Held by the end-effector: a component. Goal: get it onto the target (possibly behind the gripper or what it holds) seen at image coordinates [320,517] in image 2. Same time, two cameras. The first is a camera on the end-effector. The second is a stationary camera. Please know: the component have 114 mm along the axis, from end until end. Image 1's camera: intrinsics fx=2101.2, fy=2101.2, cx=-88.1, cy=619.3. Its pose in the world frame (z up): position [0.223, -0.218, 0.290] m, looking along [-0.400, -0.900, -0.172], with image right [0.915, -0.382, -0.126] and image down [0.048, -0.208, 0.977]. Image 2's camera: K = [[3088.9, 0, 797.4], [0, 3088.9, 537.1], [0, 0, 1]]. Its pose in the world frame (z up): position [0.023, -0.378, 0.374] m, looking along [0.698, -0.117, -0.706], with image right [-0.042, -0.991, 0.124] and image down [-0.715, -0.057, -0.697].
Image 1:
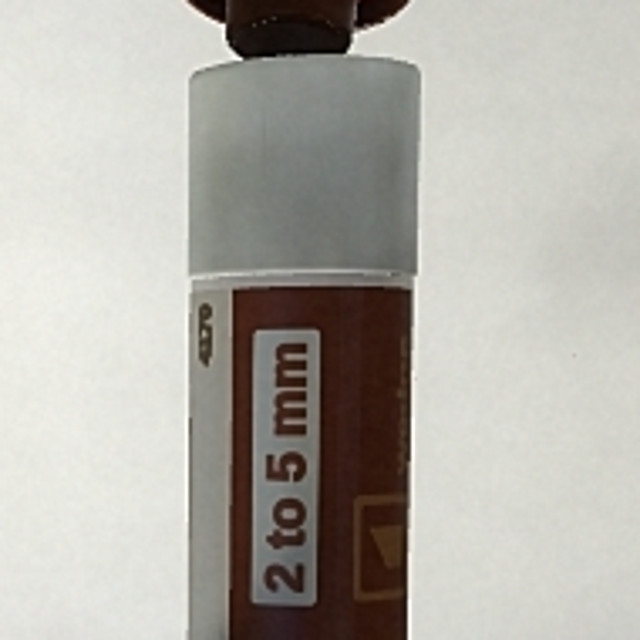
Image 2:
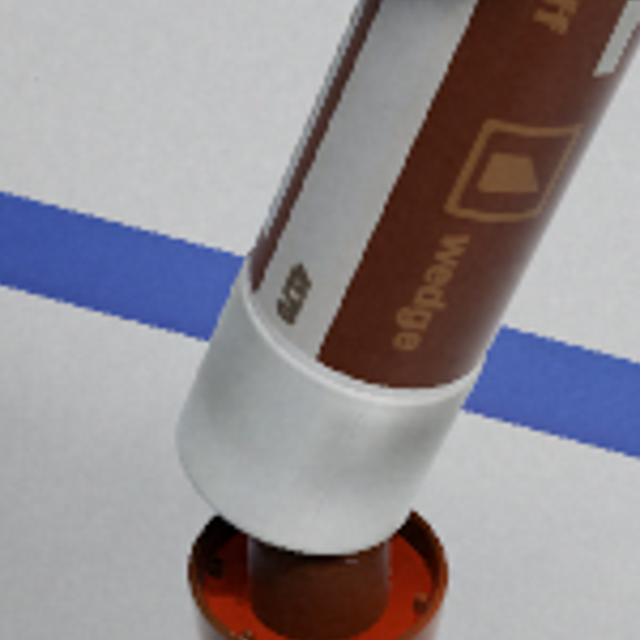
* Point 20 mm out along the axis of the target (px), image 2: [324, 310]
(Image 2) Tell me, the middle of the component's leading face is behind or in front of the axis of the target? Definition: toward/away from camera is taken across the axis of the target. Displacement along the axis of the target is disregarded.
Behind
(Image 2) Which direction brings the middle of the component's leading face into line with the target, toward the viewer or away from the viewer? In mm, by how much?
2.2 mm toward
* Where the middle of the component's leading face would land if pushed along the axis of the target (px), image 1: [307, 34]
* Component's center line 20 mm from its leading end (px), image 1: [300, 331]
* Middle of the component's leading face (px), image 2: [294, 463]
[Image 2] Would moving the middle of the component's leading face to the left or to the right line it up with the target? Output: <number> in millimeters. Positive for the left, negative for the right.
-1.9
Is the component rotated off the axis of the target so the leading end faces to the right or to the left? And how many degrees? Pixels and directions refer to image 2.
17 deg left
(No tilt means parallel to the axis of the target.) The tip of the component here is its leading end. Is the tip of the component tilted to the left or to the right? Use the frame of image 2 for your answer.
The tip is tilted to the left.
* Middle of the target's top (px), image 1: [287, 47]
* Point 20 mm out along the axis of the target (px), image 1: [262, 286]
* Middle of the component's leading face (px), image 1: [303, 72]
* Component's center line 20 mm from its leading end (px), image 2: [386, 266]
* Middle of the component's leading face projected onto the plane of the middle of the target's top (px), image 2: [294, 495]
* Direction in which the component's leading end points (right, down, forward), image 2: [-0.41, 0.66, 0.63]
